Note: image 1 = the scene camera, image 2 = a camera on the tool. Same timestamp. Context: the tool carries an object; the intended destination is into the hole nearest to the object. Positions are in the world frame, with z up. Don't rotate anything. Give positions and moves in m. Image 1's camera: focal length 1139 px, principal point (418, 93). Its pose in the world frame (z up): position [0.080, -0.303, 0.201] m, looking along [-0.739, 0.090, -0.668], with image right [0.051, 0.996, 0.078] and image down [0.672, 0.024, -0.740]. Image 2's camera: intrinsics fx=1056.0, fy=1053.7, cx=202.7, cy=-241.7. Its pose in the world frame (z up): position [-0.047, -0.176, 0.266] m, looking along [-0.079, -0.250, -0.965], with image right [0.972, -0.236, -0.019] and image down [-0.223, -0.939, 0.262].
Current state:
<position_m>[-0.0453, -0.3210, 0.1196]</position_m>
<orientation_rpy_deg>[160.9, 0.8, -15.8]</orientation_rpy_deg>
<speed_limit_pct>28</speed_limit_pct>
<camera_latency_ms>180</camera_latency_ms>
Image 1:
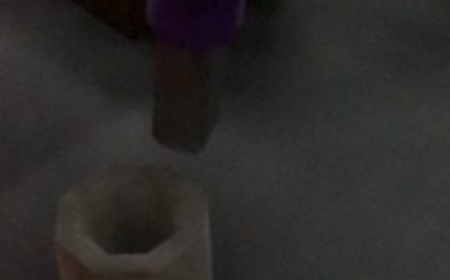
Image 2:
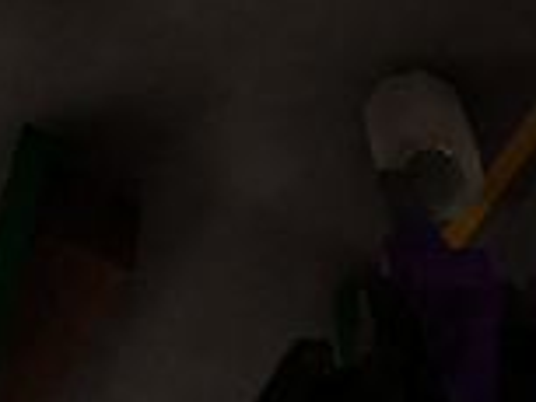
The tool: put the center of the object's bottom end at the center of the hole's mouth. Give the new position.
[-0.0368, -0.3286, 0.1117]
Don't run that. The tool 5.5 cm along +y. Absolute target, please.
[-0.0453, -0.2660, 0.1196]
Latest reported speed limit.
28%
